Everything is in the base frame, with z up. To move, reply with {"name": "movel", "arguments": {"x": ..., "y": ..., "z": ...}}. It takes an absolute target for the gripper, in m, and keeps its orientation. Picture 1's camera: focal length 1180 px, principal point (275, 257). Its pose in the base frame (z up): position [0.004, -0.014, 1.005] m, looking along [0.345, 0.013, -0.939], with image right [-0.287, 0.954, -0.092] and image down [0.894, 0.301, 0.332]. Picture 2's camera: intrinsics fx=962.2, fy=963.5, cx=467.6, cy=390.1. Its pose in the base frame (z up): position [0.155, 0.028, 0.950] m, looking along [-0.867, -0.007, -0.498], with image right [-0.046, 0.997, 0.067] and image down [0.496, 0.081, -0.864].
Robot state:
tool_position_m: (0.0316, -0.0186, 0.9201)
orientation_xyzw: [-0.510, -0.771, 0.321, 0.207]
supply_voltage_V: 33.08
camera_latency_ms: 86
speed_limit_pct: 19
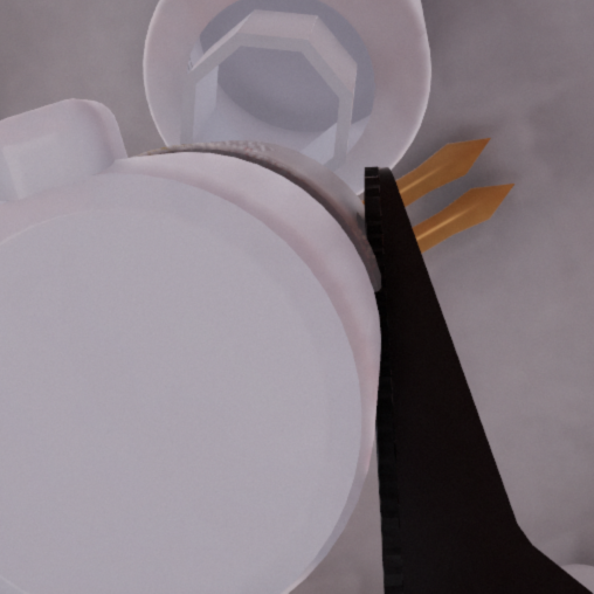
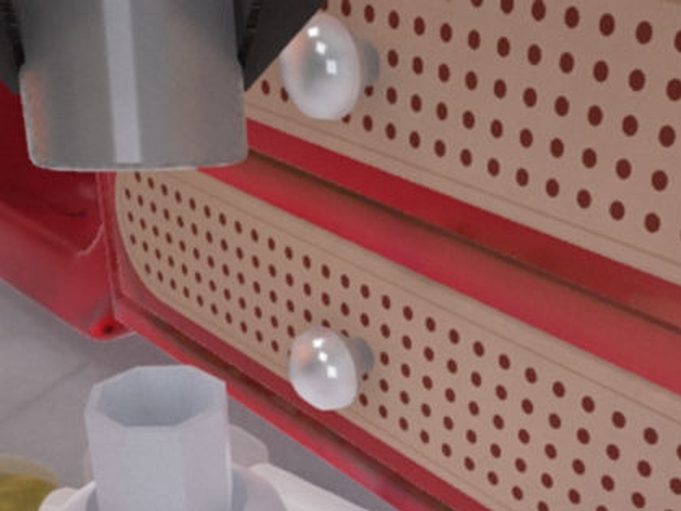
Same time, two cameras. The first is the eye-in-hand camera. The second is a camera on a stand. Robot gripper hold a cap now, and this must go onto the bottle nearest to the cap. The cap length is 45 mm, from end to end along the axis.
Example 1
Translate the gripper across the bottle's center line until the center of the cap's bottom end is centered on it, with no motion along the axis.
{"name": "movel", "arguments": {"x": 0.0262, "y": -0.0221, "z": 0.9201}}
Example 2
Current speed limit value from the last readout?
19%
